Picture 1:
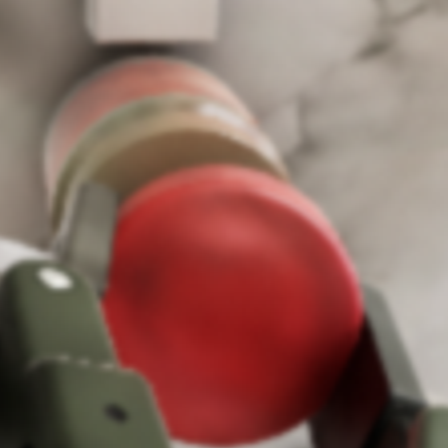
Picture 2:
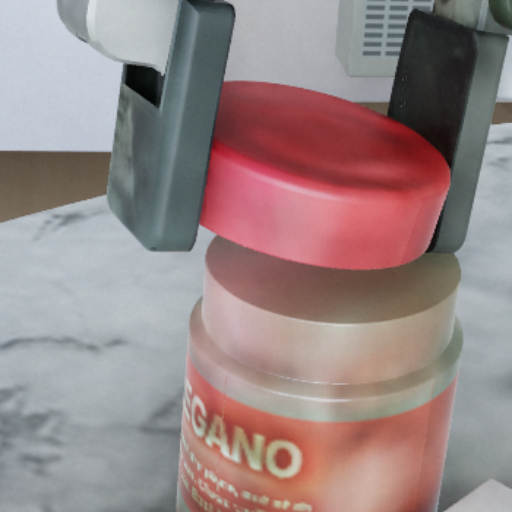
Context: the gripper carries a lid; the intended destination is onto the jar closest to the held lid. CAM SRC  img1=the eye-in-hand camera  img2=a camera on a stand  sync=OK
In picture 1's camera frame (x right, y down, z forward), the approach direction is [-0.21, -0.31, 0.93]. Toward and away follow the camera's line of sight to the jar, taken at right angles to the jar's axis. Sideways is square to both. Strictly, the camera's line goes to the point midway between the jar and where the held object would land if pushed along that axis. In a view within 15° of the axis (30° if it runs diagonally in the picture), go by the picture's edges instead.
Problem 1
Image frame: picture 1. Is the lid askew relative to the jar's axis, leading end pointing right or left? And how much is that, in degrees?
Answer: Right, 5°

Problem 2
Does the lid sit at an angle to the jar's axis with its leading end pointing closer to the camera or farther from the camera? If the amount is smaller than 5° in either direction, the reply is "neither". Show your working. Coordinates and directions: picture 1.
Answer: If it were straight, the lid would be seen about 29° from end-on
It's seen about 20° from end-on
Its tail end leans 29 - 20 = 9° closer to the camera, so its leading end points farther from the camera
Answer: Farther

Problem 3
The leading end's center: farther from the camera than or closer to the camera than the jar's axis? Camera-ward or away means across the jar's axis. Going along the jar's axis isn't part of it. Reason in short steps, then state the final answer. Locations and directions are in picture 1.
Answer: Picture 1: leading end at (219, 294), jar at (186, 243)
Picture 2: leading end at (295, 202), jar at (334, 258)
Let g be the gap along the axis, d the offset away from picture 1's camera, and s the offset to the right in picture 1
s ≈ 1.1 mm
In picture 1 it looks 10.0 mm out along the axis: 0.44 g + 0.9 d - 0.01 s = 10.0
In picture 2 it looks 8.3 mm out along the axis: 0.89 g + 0.12 d - 0.44 s = 8.3
Solving: g = 9.0 mm, d = 6.7 mm
Answer: Farther

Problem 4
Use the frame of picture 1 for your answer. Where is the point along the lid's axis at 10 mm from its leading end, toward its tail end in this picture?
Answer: (224, 315)

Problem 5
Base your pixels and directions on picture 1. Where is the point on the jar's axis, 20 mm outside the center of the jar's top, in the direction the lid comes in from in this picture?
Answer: (211, 294)

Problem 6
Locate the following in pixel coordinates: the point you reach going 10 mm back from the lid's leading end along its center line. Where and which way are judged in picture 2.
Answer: (311, 145)

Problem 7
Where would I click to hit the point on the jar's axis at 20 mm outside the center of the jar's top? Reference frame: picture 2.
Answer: (343, 143)

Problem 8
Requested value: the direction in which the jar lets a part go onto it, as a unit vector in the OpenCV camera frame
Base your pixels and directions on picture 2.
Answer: [-0.08, 0.91, 0.41]

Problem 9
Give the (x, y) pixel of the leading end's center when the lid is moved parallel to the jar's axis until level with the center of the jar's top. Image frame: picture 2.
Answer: (292, 252)

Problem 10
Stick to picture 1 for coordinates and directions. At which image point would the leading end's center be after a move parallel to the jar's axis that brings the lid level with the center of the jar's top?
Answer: (207, 271)
